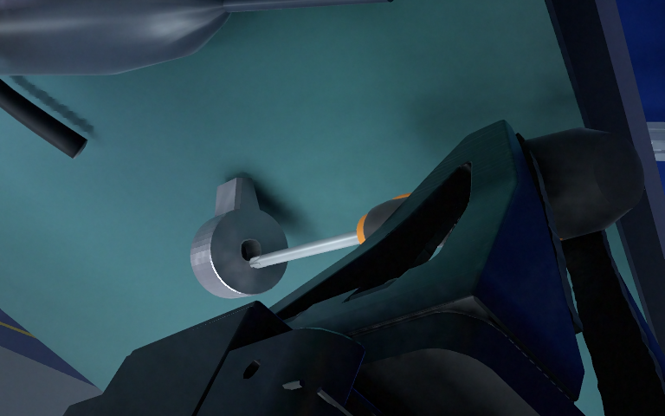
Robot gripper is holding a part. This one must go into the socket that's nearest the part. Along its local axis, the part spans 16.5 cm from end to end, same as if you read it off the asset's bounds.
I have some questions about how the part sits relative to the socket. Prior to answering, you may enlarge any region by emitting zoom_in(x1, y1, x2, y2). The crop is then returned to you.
zoom_in(200, 210, 300, 310)
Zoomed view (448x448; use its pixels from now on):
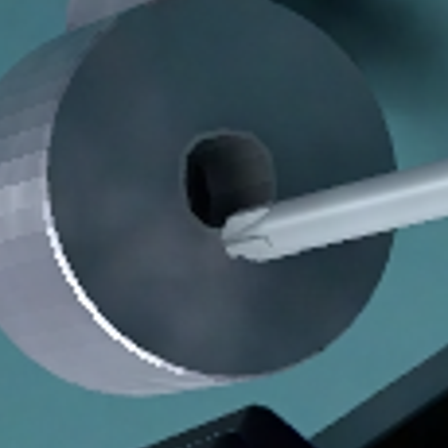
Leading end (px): (228, 241)
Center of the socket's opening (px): (228, 182)
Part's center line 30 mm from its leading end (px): (400, 198)
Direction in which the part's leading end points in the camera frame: [-0.53, 0.17, 0.83]
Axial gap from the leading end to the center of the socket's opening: 0 mm
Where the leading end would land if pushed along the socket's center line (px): (225, 241)
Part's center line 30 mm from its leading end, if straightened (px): (407, 198)
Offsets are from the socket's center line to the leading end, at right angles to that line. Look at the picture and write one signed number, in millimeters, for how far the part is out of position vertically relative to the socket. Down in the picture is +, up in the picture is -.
+5 mm
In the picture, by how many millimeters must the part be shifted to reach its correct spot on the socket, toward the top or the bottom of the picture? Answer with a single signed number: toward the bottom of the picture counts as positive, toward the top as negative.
-5 mm
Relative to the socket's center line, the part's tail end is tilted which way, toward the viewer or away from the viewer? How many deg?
Toward, 1°
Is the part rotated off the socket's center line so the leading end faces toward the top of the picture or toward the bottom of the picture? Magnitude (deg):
0°
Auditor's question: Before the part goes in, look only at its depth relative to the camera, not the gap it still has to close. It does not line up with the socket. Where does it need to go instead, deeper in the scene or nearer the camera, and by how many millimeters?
Deeper in the scene, 2 mm
